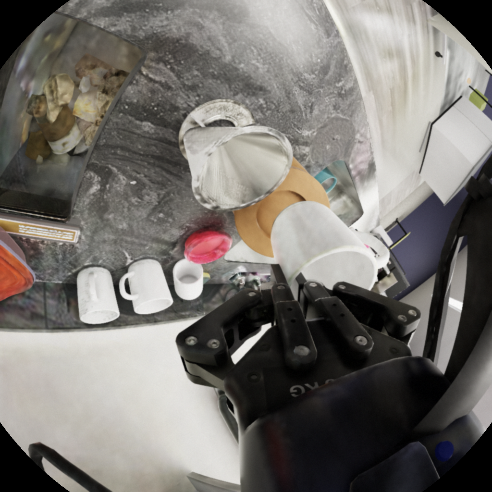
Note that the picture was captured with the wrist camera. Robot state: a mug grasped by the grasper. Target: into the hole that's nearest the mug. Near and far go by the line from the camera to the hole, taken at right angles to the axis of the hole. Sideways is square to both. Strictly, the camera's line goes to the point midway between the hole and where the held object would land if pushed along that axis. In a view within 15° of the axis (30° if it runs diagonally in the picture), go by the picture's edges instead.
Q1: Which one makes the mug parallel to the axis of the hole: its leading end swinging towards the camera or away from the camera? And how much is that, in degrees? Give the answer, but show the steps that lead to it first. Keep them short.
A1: If it were straight, the mug would be seen about 29° from end-on
It's seen about 35° from end-on
Its back end leans 35 - 29 = 6° away from the camera, so its leading end points towards the camera
Final answer: 6° away
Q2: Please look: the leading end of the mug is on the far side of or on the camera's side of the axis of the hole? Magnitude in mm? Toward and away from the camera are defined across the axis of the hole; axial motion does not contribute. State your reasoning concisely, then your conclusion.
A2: Leading end at (303, 230), hole at (283, 216)
Gap along the axis ≈ 72.7 mm
Pushed straight in, it lands at (291, 208)
Its miss has a component of 4.8 px towards the camera
Scale that way ≈ 0.65 px/mm
Offset = 4.8 / 0.65 = 7.4 mm
Final answer: 7.4 mm to the camera's side
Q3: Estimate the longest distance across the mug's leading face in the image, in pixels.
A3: 65
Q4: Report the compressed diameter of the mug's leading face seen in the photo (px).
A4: 54
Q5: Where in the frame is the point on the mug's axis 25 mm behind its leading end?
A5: (309, 243)
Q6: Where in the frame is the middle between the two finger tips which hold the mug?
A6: (282, 274)
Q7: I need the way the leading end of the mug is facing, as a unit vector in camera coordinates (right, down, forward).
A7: [-0.04, -0.57, 0.82]
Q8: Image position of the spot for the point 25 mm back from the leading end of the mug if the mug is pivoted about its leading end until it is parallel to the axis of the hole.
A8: (308, 241)
